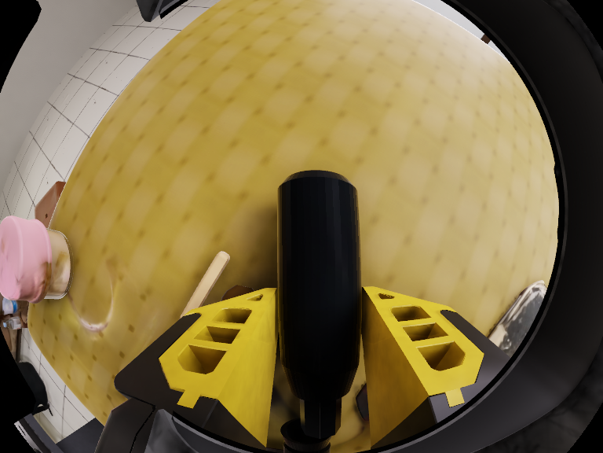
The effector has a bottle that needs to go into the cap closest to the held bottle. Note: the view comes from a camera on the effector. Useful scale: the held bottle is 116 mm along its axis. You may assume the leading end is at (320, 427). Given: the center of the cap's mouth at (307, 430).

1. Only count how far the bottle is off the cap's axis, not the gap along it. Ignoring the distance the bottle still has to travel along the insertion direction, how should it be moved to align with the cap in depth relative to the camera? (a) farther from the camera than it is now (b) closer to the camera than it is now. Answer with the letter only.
a

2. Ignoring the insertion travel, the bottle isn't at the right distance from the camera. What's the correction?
Move it farther from the camera.

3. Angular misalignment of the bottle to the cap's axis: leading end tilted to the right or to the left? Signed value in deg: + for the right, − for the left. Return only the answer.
1
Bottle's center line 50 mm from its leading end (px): (321, 335)
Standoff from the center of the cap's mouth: 4 mm
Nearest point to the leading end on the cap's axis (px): (307, 423)
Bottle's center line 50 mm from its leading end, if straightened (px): (323, 335)
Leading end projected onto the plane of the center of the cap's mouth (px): (320, 433)
